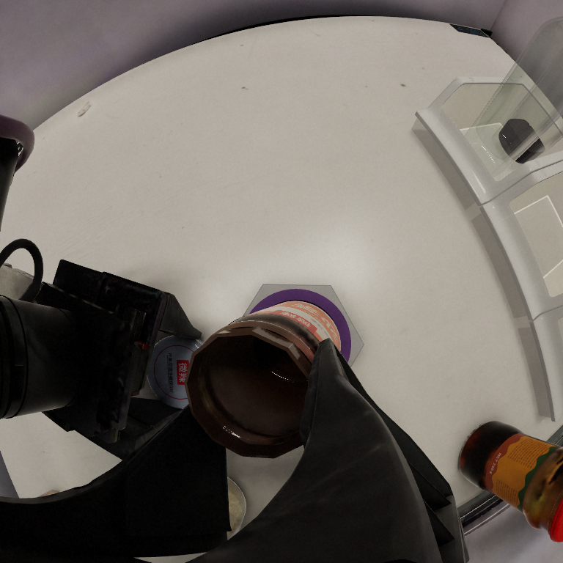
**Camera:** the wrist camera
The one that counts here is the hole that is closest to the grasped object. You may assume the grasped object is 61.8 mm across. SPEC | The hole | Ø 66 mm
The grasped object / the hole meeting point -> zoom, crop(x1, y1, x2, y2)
crop(210, 230, 390, 410)
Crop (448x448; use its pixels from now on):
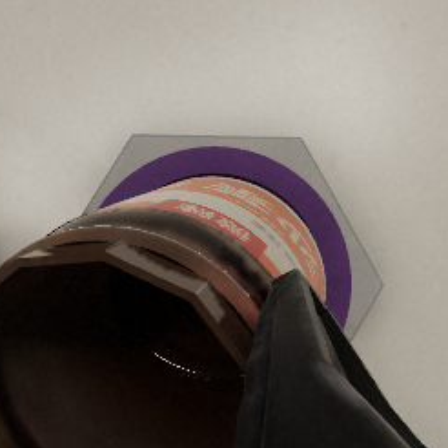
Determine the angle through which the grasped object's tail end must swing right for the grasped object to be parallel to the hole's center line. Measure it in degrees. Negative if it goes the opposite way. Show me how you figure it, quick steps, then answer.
Leading end at (216, 284)
50 mm back along its center line: (169, 337)
If it were straight, that would be at (219, 289)
The difference has a component of 50.0 px left
At about 4.72 px/mm, that's 50.0 / 4.72 = 10.6 mm
Its tail end leans asin(10.6 / 50) = 12° that way, so its leading end points right
So: +12
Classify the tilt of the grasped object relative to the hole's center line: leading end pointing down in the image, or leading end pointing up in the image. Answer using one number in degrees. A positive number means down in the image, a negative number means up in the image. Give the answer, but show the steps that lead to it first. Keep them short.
Leading end at (216, 284)
50 mm back along its center line: (169, 337)
If it were straight, that would be at (219, 289)
The difference has a component of 48.7 px down in the image
At about 4.67 px/mm, that's 48.7 / 4.67 = 10.4 mm
Its tail end leans asin(10.4 / 50) = 12° that way, so its leading end points up in the image
So: -12
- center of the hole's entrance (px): (213, 284)
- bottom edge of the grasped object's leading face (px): (220, 381)
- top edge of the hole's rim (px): (212, 173)
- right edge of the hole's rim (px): (324, 282)
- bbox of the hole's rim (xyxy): [102, 173, 324, 394]
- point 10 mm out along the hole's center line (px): (213, 285)
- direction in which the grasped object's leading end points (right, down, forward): [0.25, -0.01, 0.97]
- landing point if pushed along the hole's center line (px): (216, 284)
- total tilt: 17°
